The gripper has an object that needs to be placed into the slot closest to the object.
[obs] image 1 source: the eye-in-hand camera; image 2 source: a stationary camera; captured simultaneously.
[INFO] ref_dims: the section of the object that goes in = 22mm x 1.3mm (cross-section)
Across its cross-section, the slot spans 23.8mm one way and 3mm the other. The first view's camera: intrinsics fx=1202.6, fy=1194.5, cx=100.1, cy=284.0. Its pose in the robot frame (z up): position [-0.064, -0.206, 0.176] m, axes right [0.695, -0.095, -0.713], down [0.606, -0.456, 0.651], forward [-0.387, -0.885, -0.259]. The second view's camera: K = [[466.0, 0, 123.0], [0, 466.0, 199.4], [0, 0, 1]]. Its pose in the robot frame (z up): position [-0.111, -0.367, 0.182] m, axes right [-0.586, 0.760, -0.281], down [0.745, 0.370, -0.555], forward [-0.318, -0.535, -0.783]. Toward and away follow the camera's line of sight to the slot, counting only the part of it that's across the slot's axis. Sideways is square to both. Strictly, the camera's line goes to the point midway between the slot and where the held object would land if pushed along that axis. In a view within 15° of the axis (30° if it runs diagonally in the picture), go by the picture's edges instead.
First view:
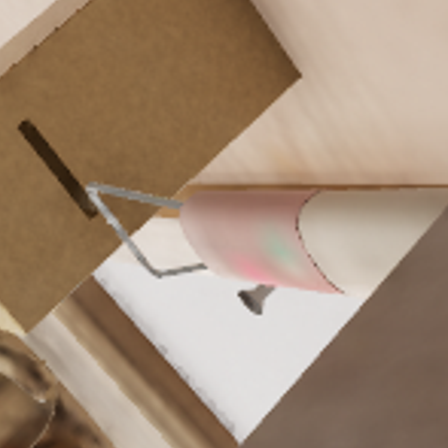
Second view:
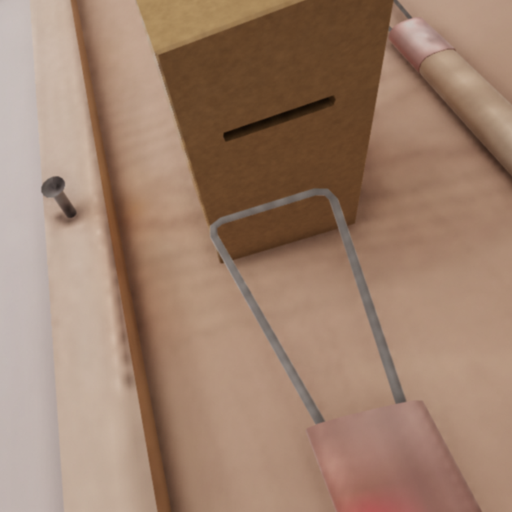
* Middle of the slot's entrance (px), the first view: (59, 169)
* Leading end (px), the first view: (118, 230)
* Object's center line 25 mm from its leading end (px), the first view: (184, 234)
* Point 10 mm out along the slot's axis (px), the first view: (79, 169)
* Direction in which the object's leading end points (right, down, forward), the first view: [-0.41, -0.07, 0.91]
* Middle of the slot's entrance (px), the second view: (278, 119)
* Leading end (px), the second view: (266, 203)
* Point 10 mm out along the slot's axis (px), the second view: (297, 153)
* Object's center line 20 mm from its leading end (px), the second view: (313, 309)
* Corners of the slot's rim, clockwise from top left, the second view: (222, 133), (336, 94), (335, 105), (223, 142)
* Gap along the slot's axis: 22.1 mm
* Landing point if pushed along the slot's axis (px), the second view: (227, 118)
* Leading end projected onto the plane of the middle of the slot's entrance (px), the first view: (71, 227)
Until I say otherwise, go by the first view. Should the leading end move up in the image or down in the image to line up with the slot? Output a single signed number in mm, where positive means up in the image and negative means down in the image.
11.1
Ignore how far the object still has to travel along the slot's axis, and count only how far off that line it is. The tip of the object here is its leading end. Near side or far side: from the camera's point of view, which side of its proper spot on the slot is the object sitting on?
Far side
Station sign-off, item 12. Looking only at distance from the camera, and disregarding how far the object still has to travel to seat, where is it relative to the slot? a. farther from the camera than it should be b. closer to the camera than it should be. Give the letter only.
a
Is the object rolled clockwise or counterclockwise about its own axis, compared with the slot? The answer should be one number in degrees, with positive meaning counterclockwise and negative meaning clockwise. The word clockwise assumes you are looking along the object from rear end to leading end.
-0.4
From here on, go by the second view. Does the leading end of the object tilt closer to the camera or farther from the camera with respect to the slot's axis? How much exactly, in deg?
0.7° closer
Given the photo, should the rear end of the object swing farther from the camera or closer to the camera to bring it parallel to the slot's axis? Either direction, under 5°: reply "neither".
neither
